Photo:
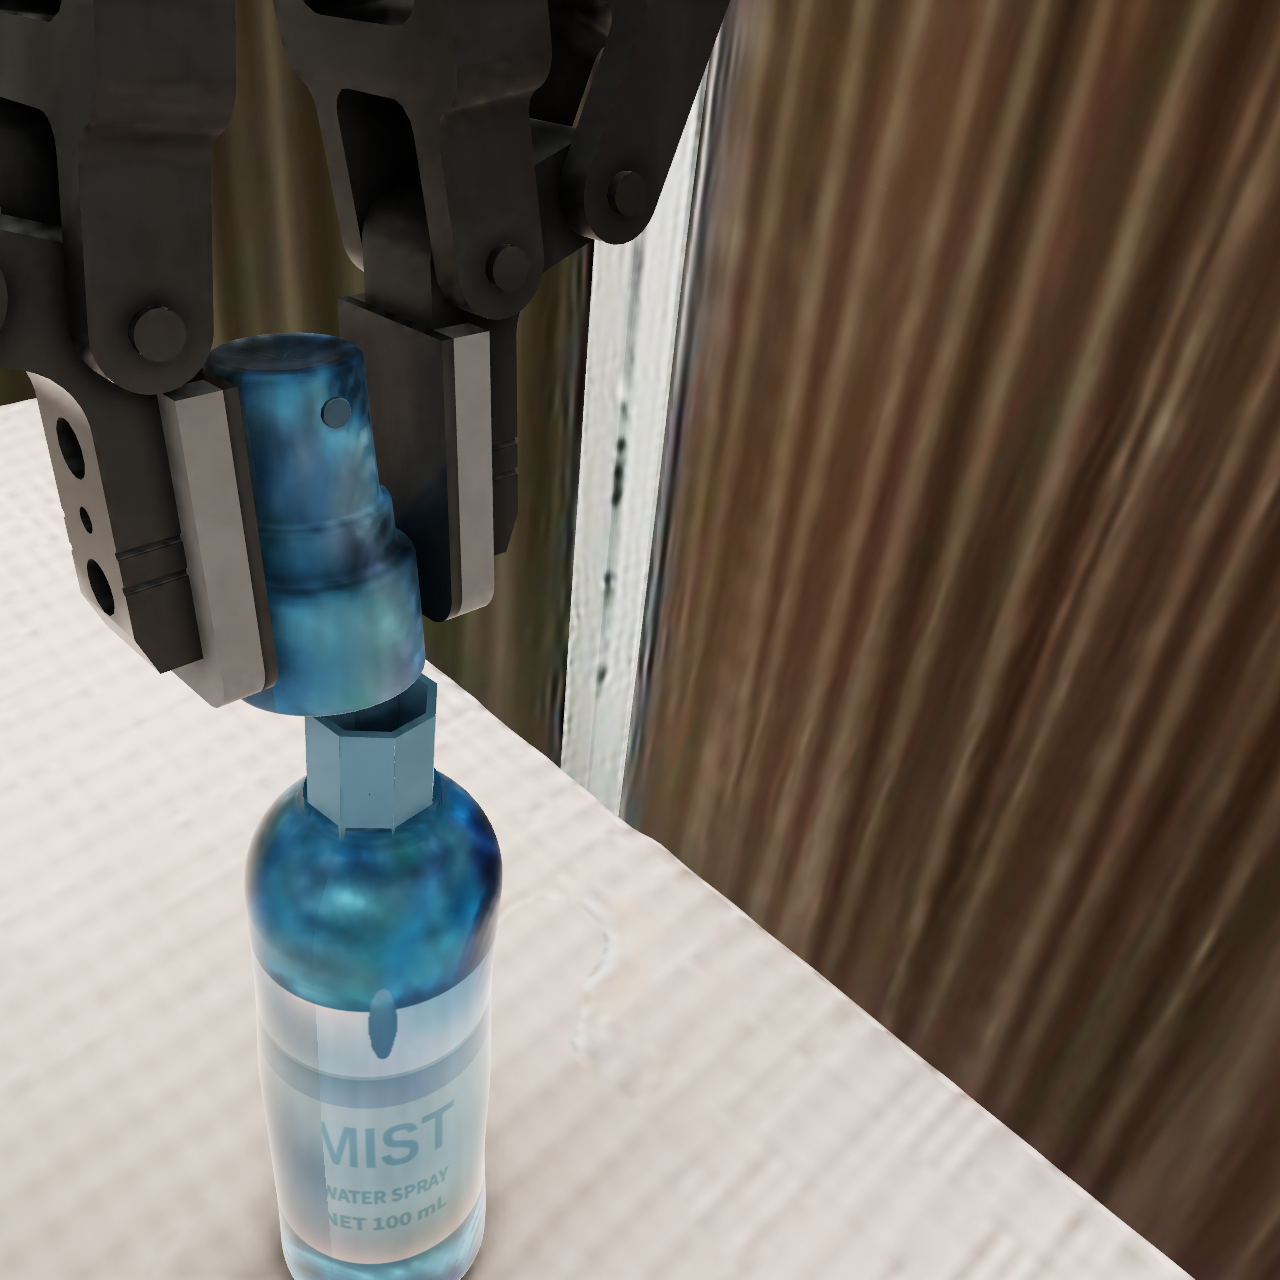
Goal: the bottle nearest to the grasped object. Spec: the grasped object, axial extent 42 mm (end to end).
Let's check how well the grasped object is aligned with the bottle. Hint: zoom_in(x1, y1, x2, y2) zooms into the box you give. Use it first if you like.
zoom_in(70, 220, 830, 980)
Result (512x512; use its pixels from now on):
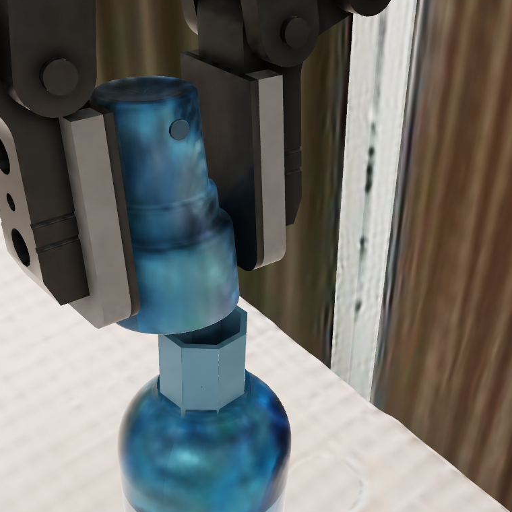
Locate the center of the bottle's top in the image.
(203, 320)
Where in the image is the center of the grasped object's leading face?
(173, 303)
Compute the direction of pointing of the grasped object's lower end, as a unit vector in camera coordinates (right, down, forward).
[-0.03, 0.87, 0.49]
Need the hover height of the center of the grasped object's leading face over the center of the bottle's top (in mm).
11.7 mm
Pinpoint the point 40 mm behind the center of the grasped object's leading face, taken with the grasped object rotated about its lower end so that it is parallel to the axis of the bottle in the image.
(165, 107)
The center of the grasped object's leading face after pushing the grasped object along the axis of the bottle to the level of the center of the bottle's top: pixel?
(175, 350)
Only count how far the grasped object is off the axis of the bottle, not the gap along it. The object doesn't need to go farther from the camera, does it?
Yes, it does.
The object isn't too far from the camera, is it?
No, it isn't.
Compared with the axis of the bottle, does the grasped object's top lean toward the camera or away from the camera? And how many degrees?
away, 7°
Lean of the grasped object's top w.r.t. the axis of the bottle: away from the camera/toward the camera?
away
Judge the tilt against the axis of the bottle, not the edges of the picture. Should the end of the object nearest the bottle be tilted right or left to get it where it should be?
left
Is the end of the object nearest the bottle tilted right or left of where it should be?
right
